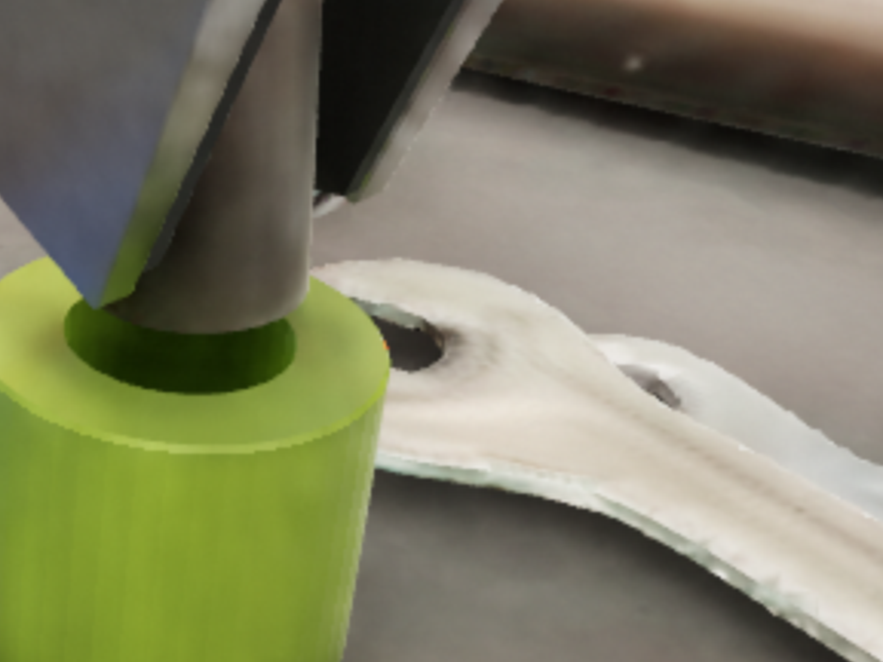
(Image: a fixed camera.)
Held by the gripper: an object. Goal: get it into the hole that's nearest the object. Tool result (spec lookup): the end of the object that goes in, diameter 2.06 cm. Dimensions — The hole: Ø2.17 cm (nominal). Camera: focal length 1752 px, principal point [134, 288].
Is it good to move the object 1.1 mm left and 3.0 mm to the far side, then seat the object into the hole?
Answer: No. That move goes the wrong way. Swing the object's top 4° right, pivoting on its lower end. Shift the object 1.1 mm left and 3.0 mm to the near side. Then guide it straight in.
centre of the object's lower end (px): [197, 282]
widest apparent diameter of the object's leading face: 221 px
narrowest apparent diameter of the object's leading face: 98 px
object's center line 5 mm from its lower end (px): [198, 232]
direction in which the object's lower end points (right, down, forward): [0.00, 0.90, 0.44]
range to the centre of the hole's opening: 16.1 cm
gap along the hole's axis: 3.9 mm
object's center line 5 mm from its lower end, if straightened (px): [202, 233]
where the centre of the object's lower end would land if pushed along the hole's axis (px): [193, 318]
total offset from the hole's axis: 3.2 mm
